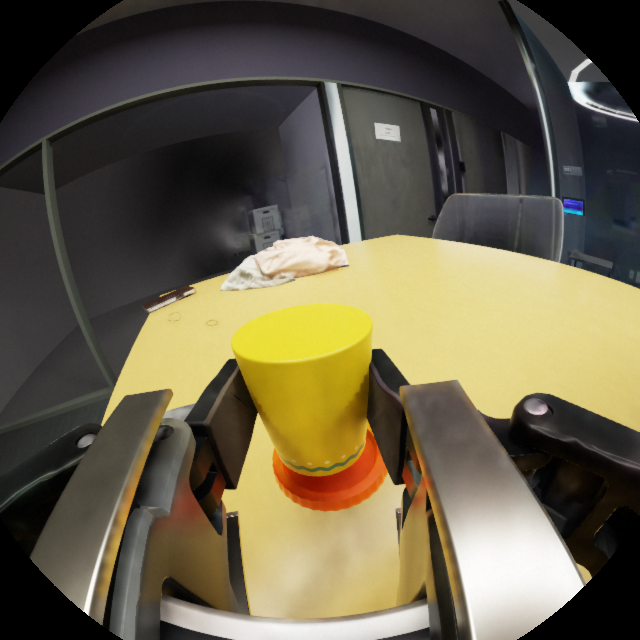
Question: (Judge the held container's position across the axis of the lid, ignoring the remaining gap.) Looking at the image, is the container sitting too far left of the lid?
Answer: Yes
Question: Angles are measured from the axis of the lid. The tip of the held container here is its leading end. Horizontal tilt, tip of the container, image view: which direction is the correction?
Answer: Right
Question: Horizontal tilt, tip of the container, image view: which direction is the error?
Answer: Left
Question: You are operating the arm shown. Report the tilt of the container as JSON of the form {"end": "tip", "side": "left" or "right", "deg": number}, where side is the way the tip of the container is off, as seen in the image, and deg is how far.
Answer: {"end": "tip", "side": "left", "deg": 2}
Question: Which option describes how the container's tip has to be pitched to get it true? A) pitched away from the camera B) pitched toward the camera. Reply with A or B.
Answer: A
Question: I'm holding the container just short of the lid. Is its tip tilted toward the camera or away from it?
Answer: Toward the camera.
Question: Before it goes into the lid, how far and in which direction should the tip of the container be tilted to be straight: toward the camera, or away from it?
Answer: 4° away from the camera
